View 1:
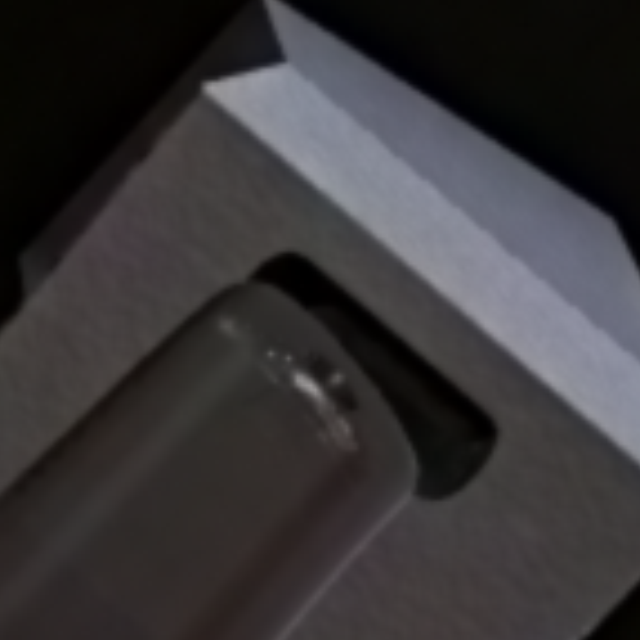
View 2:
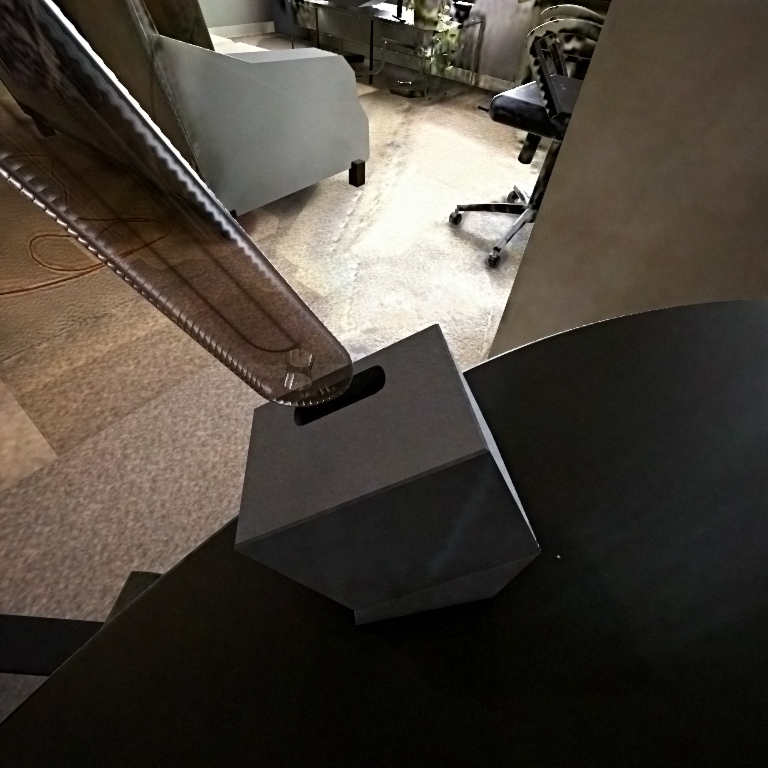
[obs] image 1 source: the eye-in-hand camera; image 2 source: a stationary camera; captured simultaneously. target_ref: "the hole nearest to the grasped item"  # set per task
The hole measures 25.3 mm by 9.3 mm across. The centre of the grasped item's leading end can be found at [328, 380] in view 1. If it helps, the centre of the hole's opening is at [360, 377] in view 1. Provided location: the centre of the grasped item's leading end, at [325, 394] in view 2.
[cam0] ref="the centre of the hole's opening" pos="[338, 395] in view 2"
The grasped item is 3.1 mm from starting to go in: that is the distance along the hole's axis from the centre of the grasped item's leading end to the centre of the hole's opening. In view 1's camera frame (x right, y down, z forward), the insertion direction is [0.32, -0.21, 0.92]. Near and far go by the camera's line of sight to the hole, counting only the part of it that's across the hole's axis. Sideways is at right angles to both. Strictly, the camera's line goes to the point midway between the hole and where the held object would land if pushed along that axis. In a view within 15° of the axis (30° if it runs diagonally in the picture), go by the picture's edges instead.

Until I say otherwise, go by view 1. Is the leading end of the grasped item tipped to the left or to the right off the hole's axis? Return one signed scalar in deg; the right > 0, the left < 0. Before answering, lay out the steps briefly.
Leading end at [328, 380]
50 mm back along its center line: [186, 525]
If it were straight, that would be at [234, 471]
The difference has a component of 46.0 px to the left
At about 14.33 px/mm, that's 46.0 / 14.33 = 3.2 mm
Its tail end leans asin(3.2 / 50) = 4° that way, so its leading end points to the right
Final answer: 4

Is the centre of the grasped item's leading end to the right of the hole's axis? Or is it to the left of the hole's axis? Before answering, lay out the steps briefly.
Leading end at [328, 380], hole at [360, 377]
Gap along the axis ≈ 3.1 mm
Pushed straight in, it lands at [333, 376]
Its miss has a component of 27.3 px to the left
Scale that way ≈ 12.02 px/mm
Offset = 27.3 / 12.02 = 2.3 mm
Final answer: Left

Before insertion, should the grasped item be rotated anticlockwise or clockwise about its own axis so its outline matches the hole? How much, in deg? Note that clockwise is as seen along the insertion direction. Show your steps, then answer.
Across its leading end, its midline runs from [275, 318] to [381, 443]
Matched to the hole, that would run from [266, 327] to [390, 434]
So it's rolled about 9° clockwise
Final answer: Anticlockwise, 9°

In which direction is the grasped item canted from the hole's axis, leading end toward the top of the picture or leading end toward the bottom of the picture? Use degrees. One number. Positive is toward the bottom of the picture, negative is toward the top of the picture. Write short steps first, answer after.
Leading end at [328, 380]
50 mm back along its center line: [186, 525]
If it were straight, that would be at [234, 471]
The difference has a component of 56.7 px toward the bottom of the picture
At about 14.24 px/mm, that's 56.7 / 14.24 = 4.0 mm
Its tail end leans asin(4.0 / 50) = 5° that way, so its leading end points toward the top of the picture
Final answer: -5
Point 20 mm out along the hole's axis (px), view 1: [329, 408]
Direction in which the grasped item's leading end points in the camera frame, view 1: [0.38, -0.28, 0.88]
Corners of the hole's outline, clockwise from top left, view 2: [294, 402], [382, 361], [387, 388], [293, 430]
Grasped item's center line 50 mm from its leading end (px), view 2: [140, 210]
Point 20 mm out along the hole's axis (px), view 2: [289, 338]
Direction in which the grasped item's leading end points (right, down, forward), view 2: [0.42, 0.54, 0.73]
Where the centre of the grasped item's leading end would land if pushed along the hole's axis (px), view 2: [332, 402]
